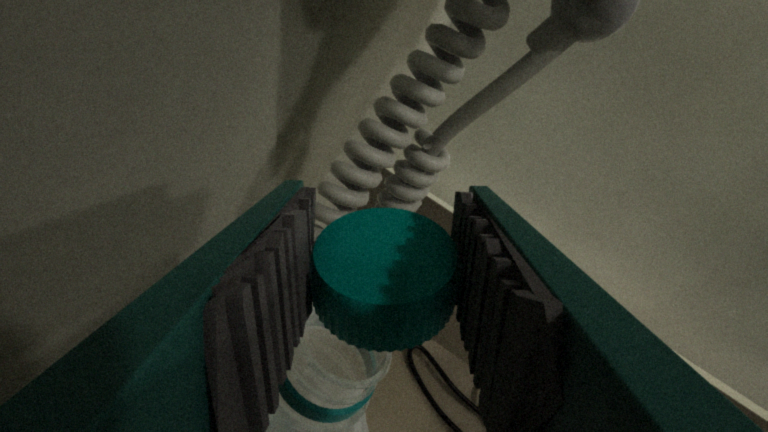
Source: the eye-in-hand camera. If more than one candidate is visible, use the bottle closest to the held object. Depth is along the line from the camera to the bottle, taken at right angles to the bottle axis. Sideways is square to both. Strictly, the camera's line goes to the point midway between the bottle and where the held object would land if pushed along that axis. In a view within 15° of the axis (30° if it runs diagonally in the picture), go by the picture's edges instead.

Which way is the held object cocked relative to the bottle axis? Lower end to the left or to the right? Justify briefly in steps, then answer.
Lower end at (384, 288)
10 mm back along its center line: (385, 255)
If it were straight, that would be at (406, 257)
The difference has a component of 18.2 px to the left
At about 4.77 px/mm, that's 18.2 / 4.77 = 3.8 mm
Its back end leans asin(3.8 / 10) = 22° that way, so its lower end points to the right
So: right
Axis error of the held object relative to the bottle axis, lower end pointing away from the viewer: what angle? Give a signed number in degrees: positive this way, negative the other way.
16
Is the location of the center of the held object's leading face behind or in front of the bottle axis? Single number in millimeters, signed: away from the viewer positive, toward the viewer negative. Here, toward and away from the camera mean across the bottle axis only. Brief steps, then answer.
Lower end at (384, 288), bottle at (347, 334)
Gap along the axis ≈ 21.9 mm
Pushed straight on, it lands at (343, 344)
Its miss has a component of 9.7 px toward the viewer
Scale that way ≈ 3.01 px/mm
Offset = 9.7 / 3.01 = 3.2 mm
So: -3.2
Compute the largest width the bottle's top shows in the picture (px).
107
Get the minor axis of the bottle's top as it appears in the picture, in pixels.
81
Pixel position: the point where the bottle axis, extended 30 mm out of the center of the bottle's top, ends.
(404, 256)
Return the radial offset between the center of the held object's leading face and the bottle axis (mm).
3.3
